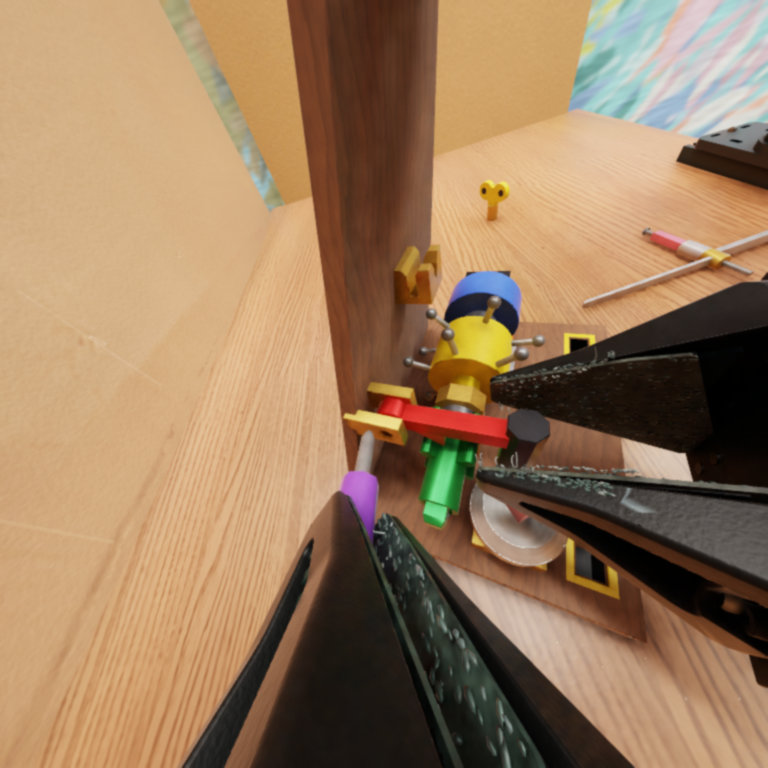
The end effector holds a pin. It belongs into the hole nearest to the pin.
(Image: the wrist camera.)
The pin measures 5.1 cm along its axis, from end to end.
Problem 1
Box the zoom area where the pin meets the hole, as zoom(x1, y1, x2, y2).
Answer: zoom(320, 390, 430, 500)
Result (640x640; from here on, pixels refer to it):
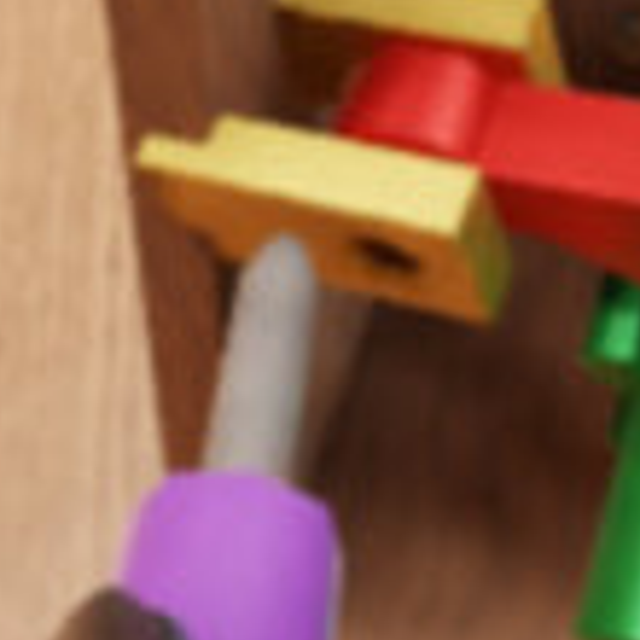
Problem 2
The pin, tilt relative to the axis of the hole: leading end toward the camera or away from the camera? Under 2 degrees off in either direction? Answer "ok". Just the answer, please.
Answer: away
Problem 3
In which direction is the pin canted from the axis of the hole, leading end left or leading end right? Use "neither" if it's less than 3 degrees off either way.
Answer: left
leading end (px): (286, 246)
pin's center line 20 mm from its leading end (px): (247, 466)
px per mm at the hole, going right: 12.7
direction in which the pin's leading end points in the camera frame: [0.08, -0.58, 0.81]
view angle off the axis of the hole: 70 degrees
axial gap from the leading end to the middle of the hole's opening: 2.7 mm
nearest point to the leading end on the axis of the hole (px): (370, 292)
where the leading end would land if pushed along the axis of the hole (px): (299, 214)
